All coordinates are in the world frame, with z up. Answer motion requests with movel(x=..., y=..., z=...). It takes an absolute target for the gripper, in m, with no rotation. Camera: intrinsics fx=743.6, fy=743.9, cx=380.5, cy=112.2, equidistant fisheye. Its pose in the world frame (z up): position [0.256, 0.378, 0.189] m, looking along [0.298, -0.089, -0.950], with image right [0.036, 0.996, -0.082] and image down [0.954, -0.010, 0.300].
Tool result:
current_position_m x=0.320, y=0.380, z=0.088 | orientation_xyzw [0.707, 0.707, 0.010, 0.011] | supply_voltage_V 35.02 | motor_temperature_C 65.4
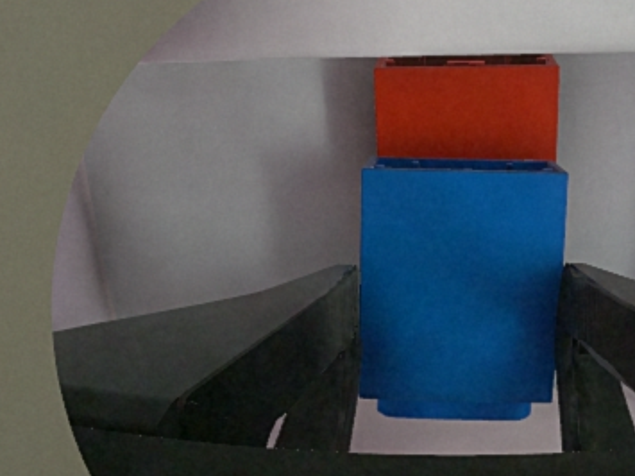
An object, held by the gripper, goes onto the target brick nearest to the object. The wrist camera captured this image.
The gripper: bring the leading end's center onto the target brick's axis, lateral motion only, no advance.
movel(x=0.305, y=0.382, z=0.088)
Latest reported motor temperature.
65.4 C
